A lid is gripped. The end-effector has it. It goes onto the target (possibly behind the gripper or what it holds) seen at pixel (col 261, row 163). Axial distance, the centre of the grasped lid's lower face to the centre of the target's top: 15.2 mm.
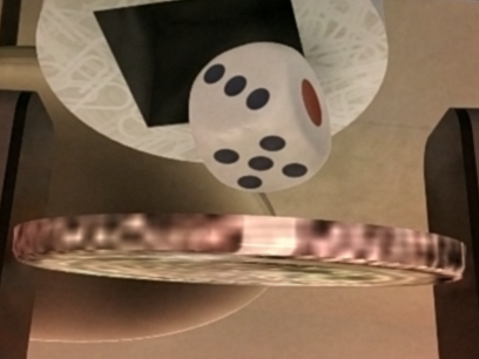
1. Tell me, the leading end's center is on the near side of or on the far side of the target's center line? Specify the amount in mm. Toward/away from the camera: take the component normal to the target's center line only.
near side, 3.2 mm
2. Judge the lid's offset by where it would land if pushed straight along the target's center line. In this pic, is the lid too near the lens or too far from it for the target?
Too near
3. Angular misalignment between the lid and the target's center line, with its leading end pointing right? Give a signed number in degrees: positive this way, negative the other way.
1
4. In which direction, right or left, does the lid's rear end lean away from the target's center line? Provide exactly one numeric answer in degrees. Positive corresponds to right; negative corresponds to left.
-1
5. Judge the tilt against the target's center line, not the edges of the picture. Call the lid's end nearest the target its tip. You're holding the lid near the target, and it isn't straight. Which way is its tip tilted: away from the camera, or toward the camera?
toward
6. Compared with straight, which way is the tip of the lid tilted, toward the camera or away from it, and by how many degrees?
Toward the camera, 24°
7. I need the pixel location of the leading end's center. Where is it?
[237, 242]
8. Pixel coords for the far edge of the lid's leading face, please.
[239, 260]
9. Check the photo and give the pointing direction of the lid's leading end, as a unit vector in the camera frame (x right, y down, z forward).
[0.04, -0.94, 0.34]
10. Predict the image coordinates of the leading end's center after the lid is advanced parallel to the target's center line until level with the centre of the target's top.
[239, 150]
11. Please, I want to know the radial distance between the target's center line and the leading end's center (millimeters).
4.6 mm
